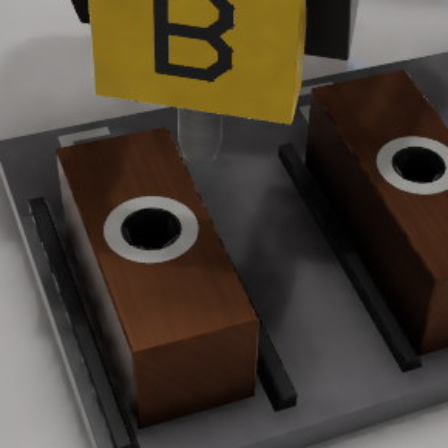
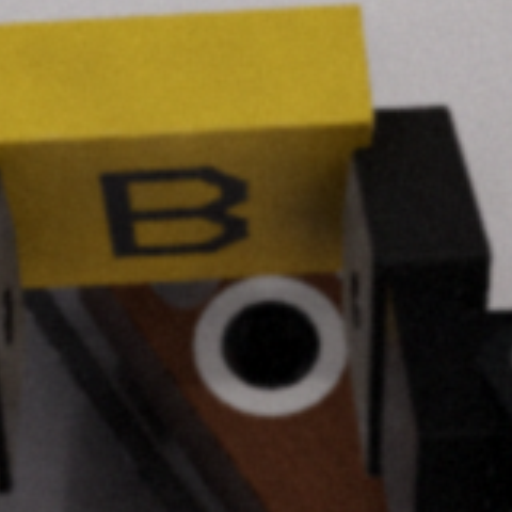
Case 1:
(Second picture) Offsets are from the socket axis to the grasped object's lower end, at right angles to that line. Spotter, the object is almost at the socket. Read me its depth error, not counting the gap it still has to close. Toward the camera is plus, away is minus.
+1.1 mm
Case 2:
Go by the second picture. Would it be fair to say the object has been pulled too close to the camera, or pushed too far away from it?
pulled
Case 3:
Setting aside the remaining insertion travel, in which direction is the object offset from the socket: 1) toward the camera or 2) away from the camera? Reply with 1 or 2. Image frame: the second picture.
1
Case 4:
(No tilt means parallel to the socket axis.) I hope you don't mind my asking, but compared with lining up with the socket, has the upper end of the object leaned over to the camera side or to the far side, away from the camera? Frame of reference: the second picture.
Camera side
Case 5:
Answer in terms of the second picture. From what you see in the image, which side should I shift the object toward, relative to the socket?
The right
